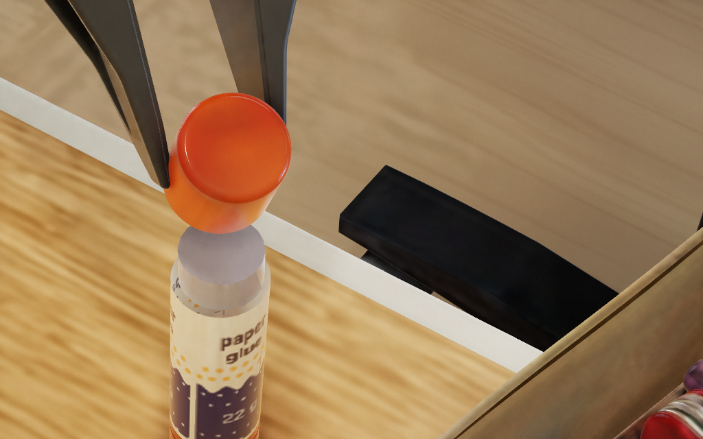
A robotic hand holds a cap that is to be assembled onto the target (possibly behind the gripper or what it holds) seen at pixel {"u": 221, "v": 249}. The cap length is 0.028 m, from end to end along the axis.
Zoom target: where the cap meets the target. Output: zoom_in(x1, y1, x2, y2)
zoom_in(50, 10, 400, 360)
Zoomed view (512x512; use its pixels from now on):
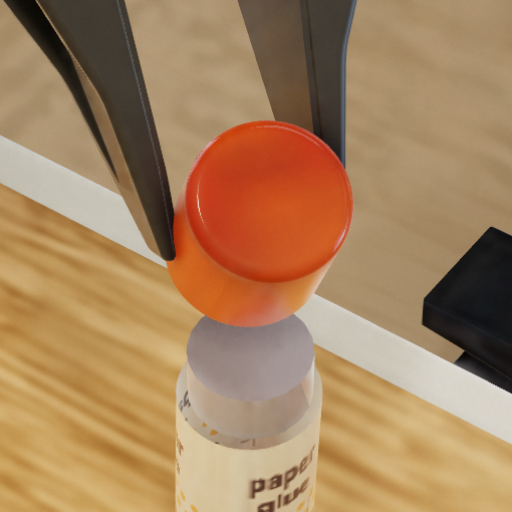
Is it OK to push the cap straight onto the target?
Not yet. Tilt the cap's top 7° left and 23° away from the camera, pivoting on its lower end. Shift the cap 0.9 mm right and 1.9 mm toward the camera. Then push it straight on.
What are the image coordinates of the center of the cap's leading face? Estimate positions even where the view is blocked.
(245, 248)
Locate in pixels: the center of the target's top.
(250, 350)
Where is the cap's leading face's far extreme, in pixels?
(250, 171)
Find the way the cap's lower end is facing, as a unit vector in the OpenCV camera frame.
[-0.19, 0.26, 0.95]
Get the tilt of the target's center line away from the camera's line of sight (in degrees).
38
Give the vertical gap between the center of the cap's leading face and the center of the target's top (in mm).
24.8
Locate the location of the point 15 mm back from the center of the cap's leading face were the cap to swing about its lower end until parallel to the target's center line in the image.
(245, 188)
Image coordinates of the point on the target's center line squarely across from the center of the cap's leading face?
(251, 257)
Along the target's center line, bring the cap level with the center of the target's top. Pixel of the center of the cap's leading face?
(245, 341)
